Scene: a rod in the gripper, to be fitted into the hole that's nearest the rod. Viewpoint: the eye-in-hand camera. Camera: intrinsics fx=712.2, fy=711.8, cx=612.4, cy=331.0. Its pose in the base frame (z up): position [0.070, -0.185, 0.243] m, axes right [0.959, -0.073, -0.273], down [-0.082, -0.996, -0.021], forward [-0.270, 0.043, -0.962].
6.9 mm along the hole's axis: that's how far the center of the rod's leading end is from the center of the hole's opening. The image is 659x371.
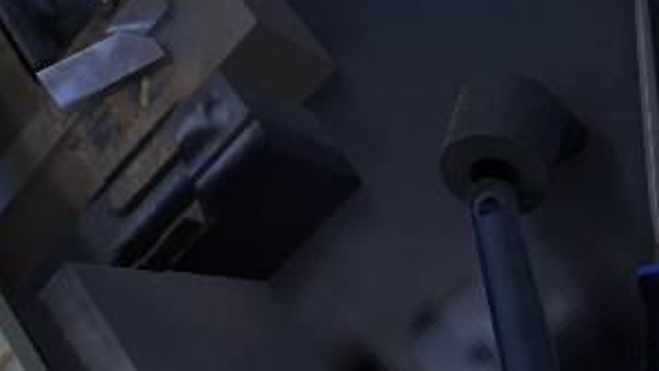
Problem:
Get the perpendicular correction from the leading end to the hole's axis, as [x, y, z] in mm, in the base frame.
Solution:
[0.7, 0.4, 0.6]
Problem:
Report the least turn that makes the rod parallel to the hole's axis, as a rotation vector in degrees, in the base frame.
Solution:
[-2, -11, -17]
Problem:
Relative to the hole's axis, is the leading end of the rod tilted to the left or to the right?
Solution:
left
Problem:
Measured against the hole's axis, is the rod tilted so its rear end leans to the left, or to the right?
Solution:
right
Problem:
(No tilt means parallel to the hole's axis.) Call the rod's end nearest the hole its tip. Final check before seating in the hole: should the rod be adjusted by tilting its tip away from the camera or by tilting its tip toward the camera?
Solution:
It should be adjusted by tilting its tip 9° toward the camera.
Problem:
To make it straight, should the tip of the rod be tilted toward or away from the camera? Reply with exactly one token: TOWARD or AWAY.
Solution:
TOWARD
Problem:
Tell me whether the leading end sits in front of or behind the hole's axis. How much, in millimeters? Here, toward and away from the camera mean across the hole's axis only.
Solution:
1 mm behind
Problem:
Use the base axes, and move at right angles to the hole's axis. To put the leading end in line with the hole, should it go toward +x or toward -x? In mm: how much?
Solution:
1 mm +x
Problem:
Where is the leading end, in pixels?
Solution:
[489, 196]
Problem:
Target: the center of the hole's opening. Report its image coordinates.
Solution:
[495, 177]
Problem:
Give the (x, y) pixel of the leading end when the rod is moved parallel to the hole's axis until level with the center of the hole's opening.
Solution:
[494, 179]
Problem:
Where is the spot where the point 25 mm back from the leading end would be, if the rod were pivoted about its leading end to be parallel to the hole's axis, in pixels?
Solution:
[473, 260]
